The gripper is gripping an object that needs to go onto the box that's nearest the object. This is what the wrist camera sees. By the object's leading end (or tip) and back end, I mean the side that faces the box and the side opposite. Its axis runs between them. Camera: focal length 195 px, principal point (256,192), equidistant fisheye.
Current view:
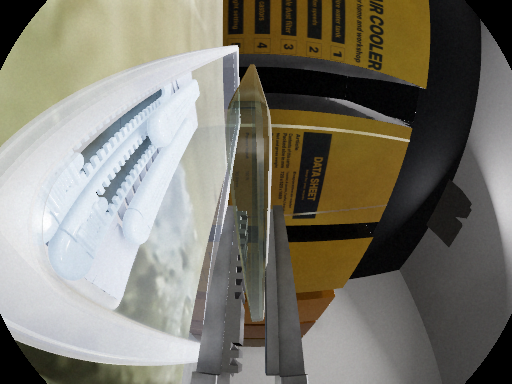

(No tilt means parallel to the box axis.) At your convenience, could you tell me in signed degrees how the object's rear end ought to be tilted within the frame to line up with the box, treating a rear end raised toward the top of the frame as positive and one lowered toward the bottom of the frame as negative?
-1.8°

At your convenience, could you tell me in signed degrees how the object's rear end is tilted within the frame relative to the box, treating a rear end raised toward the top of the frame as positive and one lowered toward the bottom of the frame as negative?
+1.8°

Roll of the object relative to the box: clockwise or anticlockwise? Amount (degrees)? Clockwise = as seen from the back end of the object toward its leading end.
4.6 deg clockwise

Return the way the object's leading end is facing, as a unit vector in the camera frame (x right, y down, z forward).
[-1.00, 0.02, 0.00]

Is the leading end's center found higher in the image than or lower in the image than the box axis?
Lower

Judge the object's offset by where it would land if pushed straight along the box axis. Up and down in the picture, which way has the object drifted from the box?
Down

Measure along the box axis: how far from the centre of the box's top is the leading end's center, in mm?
17.9 mm

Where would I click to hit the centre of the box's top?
(225,126)

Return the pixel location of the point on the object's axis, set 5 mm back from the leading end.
(255,131)

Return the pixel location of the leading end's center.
(249,131)

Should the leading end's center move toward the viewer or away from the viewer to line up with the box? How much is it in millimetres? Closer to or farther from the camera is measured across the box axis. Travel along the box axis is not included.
Hard to tell from this view: probably between 37.0 mm toward and 15.0 mm toward. I'd look again from closer, or from another side.

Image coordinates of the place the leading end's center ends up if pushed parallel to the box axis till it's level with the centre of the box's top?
(230,131)

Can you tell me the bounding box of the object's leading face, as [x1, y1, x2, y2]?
[221, 64, 252, 324]

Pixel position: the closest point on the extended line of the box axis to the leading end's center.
(248,126)

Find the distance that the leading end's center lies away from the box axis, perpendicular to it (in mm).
29.9
